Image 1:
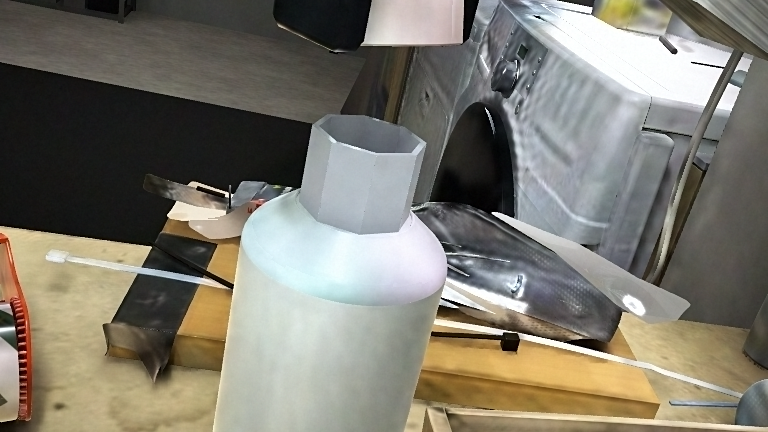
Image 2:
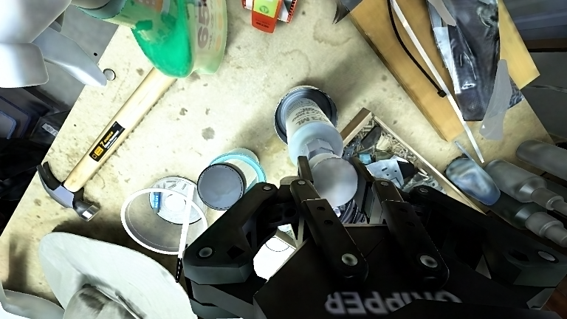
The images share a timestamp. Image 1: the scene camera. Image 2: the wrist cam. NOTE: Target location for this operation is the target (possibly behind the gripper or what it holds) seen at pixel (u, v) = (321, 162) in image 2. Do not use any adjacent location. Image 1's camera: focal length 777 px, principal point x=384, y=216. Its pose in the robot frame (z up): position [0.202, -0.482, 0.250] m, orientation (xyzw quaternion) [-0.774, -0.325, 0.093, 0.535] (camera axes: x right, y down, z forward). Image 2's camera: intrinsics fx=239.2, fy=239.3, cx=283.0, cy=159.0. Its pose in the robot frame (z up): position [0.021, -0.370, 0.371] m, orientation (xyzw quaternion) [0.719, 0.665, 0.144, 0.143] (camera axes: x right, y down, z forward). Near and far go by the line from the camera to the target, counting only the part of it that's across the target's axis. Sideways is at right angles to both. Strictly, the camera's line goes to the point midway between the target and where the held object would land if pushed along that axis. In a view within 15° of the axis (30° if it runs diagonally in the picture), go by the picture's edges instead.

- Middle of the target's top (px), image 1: x=370, y=133
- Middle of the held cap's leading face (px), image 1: x=388, y=43
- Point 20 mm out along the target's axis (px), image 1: x=387, y=49
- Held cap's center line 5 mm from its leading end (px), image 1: x=388, y=19
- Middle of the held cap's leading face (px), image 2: x=325, y=174
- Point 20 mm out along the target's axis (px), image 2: x=325, y=173
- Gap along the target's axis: 21.4 mm
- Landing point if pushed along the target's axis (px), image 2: x=320, y=162
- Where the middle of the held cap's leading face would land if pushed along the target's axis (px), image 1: x=369, y=134
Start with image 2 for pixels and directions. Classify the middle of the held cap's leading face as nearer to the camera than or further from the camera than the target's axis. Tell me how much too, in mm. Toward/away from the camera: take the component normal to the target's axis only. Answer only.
0.0 mm
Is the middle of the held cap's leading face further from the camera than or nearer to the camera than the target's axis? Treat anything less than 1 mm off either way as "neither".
neither
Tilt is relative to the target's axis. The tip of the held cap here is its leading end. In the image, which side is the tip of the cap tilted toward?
Left
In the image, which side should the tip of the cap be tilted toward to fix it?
Right
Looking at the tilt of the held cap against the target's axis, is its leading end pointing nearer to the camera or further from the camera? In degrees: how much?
Further, 14°
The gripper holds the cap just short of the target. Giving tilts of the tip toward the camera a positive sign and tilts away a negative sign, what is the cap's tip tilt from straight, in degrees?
-14°
